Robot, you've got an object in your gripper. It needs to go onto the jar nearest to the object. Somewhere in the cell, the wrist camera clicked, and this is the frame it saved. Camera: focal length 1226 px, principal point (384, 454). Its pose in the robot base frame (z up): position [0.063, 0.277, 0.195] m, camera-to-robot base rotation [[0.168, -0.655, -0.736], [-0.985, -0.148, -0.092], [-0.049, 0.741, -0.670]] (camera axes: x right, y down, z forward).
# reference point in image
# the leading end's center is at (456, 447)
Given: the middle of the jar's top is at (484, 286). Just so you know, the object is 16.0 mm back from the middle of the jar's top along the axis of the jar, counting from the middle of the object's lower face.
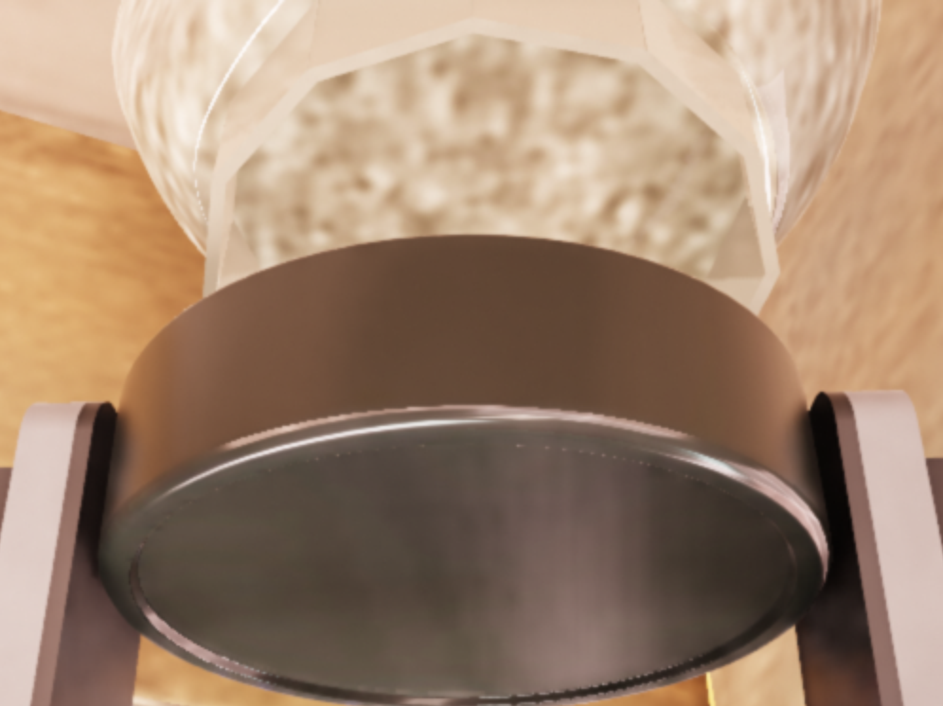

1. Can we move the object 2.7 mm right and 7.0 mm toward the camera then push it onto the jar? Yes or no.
No. Tilt the object's tail end 13 degrees toward the camera, pivoting on its leading end. Then make that move, and push it straight on.
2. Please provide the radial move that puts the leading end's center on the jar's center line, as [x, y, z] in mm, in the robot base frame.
[7.5, -1.1, 0.0]
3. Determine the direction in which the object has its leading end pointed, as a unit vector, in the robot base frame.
[0.21, 0.07, -0.97]
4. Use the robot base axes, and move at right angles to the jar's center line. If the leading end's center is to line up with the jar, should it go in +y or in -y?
-y
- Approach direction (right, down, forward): [0.05, -0.74, 0.67]
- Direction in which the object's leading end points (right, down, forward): [0.02, -0.87, 0.49]
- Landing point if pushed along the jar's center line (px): (458, 337)
